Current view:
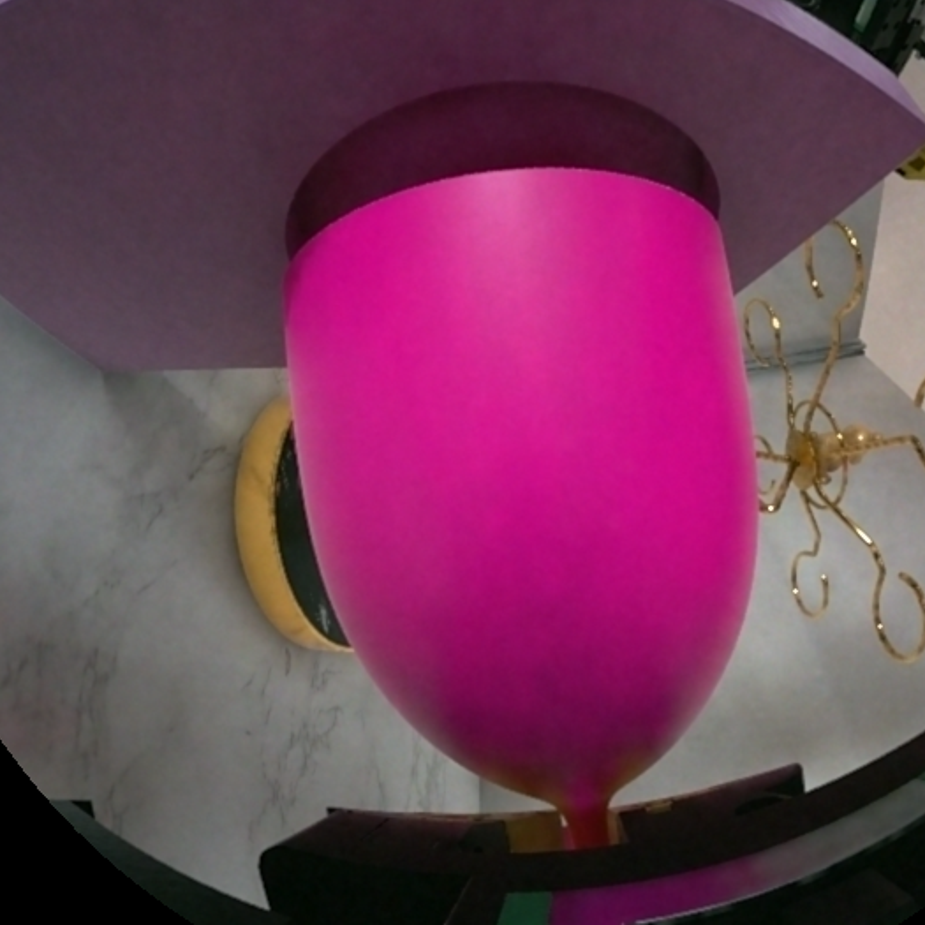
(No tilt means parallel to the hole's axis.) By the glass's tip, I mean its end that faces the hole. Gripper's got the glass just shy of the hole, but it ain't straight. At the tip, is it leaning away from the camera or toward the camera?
Toward

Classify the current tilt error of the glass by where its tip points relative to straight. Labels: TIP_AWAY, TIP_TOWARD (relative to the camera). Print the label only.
TIP_TOWARD

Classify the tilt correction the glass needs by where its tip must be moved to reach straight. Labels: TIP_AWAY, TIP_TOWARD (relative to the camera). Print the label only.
TIP_AWAY

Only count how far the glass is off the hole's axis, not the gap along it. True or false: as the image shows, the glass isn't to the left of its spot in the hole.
False
